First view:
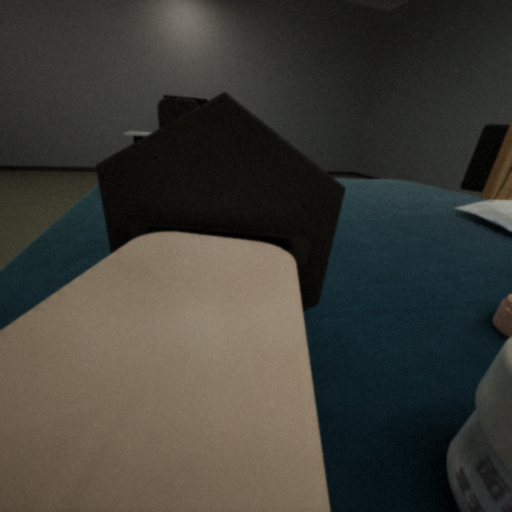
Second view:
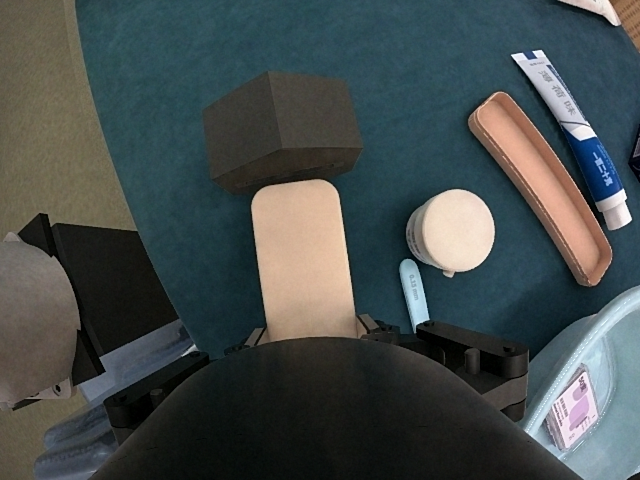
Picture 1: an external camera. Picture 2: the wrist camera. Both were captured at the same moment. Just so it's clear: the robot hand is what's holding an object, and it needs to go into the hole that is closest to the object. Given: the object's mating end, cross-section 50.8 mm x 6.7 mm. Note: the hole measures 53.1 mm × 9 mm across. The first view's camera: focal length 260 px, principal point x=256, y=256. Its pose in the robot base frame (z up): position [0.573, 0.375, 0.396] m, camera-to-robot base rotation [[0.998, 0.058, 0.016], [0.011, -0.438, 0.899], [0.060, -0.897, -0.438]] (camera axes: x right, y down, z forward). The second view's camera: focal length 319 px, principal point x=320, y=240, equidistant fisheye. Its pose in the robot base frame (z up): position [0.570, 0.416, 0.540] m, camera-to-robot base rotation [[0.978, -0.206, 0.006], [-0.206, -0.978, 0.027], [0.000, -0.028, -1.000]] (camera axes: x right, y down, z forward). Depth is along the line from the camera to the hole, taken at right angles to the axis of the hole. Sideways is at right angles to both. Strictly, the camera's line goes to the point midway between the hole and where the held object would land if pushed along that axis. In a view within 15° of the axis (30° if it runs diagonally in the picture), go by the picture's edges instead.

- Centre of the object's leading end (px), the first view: x=219, y=244
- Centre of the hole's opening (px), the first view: x=220, y=243
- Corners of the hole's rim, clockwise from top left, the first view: x=145, y=225, x=294, y=238, x=290, y=260, x=148, y=248
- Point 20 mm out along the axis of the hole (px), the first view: x=211, y=269
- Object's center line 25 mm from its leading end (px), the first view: x=199, y=280
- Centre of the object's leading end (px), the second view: x=292, y=182
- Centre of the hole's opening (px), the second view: x=289, y=174
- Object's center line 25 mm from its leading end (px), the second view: x=298, y=225
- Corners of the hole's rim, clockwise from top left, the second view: x=244, y=182, x=334, y=163, x=333, y=167, x=247, y=185
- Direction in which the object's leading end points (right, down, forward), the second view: [-0.14, -0.99, 0.05]
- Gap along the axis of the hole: 5.9 mm
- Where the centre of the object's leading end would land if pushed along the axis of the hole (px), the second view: x=290, y=173
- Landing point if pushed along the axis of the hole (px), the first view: x=222, y=237
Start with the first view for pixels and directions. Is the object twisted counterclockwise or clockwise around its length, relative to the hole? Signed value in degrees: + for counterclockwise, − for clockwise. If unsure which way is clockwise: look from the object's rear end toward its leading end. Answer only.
0
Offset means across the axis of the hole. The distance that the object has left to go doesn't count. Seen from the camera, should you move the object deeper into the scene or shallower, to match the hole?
Deeper
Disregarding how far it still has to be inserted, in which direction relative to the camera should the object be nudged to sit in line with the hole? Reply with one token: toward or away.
away
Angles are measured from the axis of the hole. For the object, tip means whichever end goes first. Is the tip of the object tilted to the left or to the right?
The tip is tilted to the right.
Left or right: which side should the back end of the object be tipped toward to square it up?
Right
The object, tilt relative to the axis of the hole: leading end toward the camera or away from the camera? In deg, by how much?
0°
